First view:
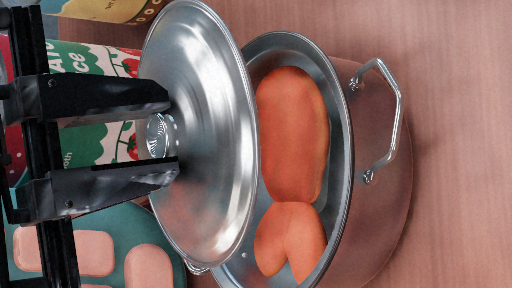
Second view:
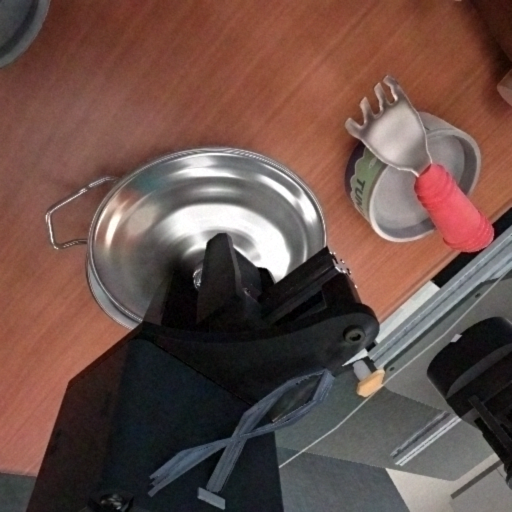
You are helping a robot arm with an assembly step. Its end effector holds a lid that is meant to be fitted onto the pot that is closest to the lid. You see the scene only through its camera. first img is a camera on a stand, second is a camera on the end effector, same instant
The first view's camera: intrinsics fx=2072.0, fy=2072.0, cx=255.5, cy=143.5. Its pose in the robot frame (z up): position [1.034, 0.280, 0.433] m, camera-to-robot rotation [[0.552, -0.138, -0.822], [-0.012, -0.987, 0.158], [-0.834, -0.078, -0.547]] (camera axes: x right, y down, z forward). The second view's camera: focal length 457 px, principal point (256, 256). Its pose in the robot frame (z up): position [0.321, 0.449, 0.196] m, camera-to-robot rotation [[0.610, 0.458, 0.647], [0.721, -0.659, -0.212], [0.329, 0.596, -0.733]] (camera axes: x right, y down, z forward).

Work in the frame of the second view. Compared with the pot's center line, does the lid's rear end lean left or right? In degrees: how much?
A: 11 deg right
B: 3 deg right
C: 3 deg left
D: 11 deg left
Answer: D
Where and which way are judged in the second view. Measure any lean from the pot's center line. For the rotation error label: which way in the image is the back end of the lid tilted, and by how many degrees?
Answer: Left, 11°
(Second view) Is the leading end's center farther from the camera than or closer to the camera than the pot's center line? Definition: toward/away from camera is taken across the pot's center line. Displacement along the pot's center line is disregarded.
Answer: Closer
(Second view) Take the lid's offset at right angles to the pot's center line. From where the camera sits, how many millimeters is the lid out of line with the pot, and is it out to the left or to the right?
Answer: 6.3 mm, to the right
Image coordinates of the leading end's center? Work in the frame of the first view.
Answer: (200, 132)
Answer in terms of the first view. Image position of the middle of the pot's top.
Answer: (267, 171)
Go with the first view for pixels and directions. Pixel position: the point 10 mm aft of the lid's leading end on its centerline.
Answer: (174, 135)
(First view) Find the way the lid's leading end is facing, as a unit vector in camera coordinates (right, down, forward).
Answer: [0.88, -0.09, 0.47]
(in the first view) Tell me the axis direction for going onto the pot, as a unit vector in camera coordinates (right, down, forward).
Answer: [0.83, 0.08, 0.55]
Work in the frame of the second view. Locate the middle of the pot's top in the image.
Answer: (200, 262)
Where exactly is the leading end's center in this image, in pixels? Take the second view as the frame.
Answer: (211, 251)
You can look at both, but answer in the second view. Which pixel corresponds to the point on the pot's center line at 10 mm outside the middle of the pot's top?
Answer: (205, 276)
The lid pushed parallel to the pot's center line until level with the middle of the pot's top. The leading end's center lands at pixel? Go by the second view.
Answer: (200, 226)
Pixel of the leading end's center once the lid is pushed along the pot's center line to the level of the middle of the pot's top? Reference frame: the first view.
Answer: (244, 137)
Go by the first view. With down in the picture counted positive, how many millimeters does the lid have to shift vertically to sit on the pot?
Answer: 11.4 mm
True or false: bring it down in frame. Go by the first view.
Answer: True
